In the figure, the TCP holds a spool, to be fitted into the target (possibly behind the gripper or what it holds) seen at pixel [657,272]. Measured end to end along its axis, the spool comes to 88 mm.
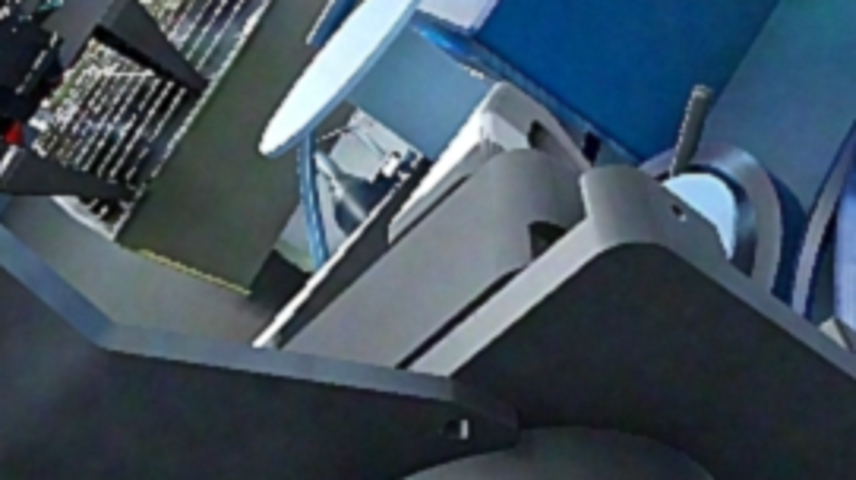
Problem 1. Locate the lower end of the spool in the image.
(650, 268)
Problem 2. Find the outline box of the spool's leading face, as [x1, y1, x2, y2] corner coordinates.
[571, 176, 737, 371]
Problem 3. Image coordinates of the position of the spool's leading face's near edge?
(708, 302)
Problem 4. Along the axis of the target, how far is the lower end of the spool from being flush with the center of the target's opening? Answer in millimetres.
8 mm
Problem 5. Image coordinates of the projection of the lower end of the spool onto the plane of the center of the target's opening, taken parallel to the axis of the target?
(669, 280)
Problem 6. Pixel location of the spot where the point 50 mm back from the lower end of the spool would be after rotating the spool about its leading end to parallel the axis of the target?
(498, 175)
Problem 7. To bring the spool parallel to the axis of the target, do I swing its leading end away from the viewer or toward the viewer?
away
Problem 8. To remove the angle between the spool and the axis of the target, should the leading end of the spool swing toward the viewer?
no
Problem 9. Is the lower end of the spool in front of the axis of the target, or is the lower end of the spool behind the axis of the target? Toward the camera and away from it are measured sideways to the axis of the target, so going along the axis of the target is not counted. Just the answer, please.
in front
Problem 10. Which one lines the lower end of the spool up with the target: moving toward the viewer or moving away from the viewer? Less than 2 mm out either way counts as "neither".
away
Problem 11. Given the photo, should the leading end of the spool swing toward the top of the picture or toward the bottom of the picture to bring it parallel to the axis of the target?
up
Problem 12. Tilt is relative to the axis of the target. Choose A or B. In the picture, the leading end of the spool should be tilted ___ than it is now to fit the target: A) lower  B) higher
B
